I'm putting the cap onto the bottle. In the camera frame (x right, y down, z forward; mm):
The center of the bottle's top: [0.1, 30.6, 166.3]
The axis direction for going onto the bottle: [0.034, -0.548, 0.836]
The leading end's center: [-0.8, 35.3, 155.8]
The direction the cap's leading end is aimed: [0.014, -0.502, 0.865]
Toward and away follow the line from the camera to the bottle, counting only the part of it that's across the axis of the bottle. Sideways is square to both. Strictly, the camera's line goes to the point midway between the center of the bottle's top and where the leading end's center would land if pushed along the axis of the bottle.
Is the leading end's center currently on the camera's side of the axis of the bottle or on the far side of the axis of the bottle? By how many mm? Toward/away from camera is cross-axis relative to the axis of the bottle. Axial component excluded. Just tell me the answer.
1.8 mm to the camera's side
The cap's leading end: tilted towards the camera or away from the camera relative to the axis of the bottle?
away
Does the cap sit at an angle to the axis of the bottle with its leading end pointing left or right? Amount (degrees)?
1 degree left
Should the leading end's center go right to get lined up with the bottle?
yes
